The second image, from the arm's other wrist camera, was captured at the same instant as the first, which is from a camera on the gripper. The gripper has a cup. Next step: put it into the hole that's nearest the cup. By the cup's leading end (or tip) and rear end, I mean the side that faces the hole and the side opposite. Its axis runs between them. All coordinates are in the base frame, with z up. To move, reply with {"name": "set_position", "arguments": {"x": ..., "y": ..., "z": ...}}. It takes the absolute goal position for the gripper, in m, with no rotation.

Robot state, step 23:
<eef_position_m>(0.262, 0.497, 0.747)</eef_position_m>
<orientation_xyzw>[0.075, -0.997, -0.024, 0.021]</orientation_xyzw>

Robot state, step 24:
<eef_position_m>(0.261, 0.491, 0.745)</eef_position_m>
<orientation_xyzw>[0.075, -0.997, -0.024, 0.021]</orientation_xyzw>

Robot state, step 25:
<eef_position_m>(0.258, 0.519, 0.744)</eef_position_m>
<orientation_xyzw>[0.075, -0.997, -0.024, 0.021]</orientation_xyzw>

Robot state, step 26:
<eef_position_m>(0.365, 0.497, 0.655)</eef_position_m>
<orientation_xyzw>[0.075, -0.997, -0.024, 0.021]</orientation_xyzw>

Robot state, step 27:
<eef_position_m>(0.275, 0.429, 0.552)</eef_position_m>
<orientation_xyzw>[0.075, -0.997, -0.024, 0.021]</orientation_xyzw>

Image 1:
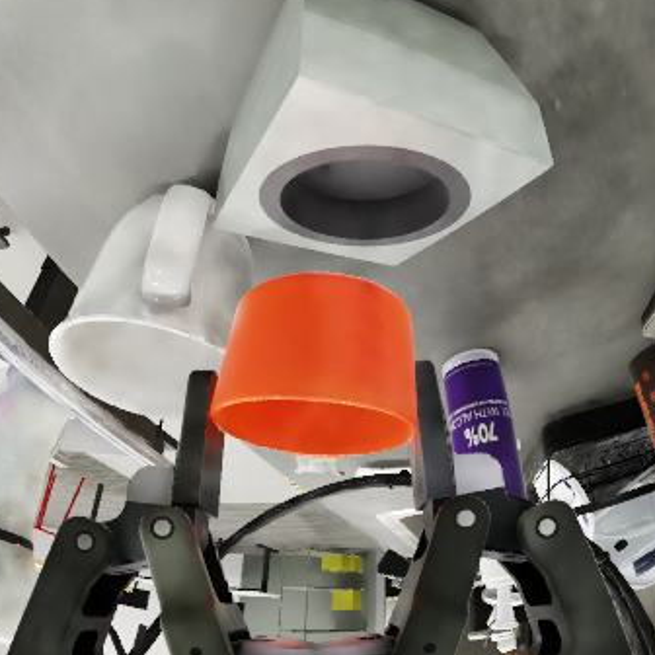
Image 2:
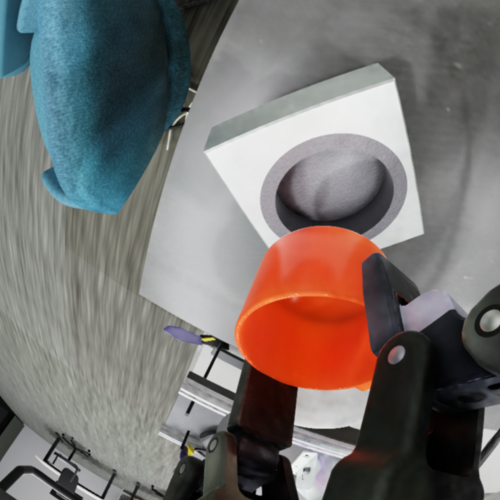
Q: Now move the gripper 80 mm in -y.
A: {"name": "set_position", "arguments": {"x": 0.275, "y": 0.349, "z": 0.552}}
